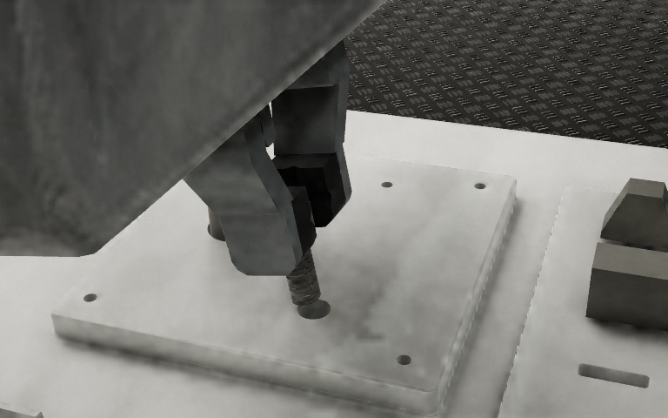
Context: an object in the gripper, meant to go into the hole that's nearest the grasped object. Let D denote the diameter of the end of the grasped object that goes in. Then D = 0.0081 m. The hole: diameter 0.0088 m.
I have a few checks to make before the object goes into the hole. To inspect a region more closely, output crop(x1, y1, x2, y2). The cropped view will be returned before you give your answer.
crop(260, 240, 360, 340)
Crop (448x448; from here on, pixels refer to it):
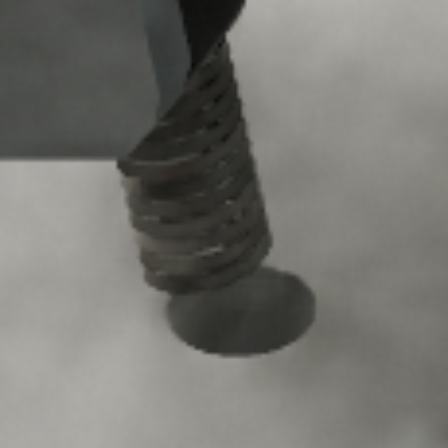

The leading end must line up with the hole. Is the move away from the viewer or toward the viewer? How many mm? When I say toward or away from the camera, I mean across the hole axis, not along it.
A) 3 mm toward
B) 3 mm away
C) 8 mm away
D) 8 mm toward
A

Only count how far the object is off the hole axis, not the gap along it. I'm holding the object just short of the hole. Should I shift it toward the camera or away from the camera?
I should shift it toward the camera.

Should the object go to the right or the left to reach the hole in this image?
The right

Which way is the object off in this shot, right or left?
It's off to the left.

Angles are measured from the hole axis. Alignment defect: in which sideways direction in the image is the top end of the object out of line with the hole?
Left

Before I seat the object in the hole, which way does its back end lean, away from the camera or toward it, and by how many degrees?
Away from the camera, by 7 degrees.

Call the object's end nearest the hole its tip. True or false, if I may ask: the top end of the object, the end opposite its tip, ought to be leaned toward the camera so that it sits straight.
True
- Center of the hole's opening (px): [241, 308]
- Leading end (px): [208, 261]
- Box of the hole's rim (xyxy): [168, 264, 314, 354]
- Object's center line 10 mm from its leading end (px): [175, 117]
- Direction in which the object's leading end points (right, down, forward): [0.19, 0.89, 0.41]
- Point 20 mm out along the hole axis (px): [225, 31]
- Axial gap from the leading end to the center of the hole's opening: 1 mm
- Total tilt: 11°
